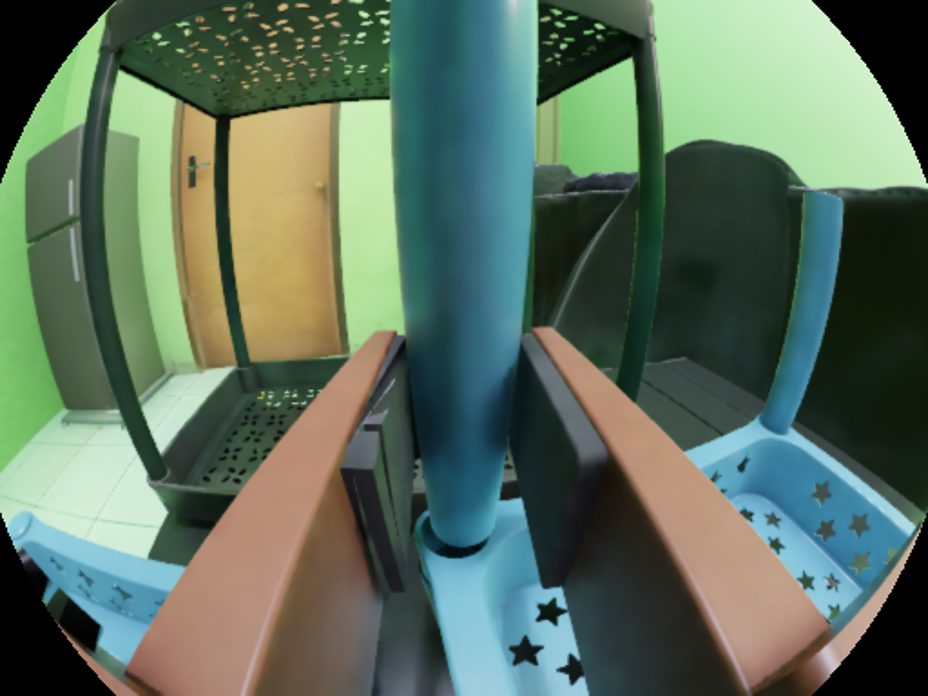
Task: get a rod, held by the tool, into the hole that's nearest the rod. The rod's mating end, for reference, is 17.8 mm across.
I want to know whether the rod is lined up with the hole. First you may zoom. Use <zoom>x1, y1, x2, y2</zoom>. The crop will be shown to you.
<zoom>270, 260, 650, 640</zoom>
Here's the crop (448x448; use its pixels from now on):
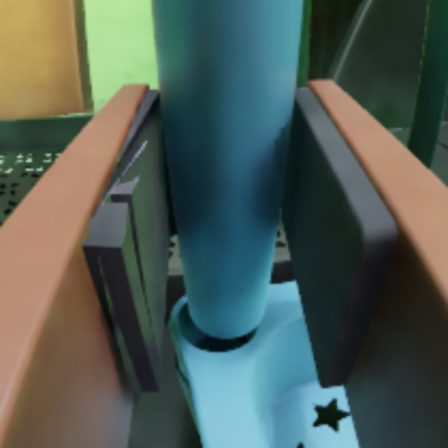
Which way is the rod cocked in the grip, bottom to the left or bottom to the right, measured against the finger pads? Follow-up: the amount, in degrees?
0°
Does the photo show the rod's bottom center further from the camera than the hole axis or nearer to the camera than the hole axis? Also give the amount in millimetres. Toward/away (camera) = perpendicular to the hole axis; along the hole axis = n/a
0 mm
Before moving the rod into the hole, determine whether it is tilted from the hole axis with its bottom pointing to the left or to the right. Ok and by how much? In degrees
0°
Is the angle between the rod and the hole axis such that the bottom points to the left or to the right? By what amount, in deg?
0°
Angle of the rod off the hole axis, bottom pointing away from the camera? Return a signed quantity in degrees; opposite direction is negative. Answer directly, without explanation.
8
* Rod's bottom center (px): [227, 308]
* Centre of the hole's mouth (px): [218, 319]
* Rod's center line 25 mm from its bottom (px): [226, 240]
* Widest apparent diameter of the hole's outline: 81 px
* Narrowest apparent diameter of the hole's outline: 61 px
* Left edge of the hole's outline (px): [177, 318]
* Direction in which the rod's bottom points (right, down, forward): [0.00, 0.88, 0.48]
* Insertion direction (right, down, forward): [-0.01, 0.93, 0.36]
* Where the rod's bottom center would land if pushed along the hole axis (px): [226, 318]
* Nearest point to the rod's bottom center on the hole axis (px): [217, 309]
